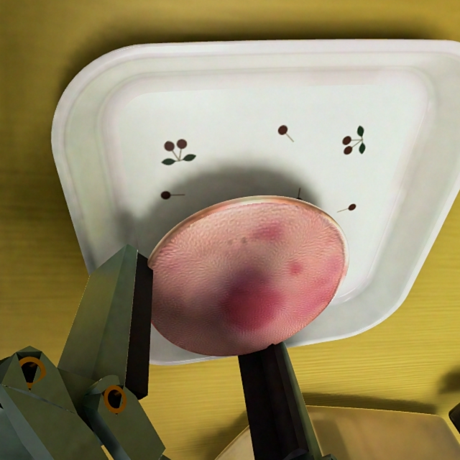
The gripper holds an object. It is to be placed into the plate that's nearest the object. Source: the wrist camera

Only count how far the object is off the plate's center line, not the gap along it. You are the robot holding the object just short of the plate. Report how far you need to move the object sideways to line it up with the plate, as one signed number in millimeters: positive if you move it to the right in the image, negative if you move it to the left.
+18 mm
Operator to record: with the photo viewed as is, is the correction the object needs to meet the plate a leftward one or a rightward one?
Rightward
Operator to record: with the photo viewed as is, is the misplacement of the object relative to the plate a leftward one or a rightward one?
Leftward
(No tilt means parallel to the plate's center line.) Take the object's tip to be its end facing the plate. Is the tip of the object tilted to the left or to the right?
The tip is tilted to the left.
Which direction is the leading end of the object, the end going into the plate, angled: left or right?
left
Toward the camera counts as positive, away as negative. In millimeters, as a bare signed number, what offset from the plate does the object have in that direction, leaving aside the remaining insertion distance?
-8
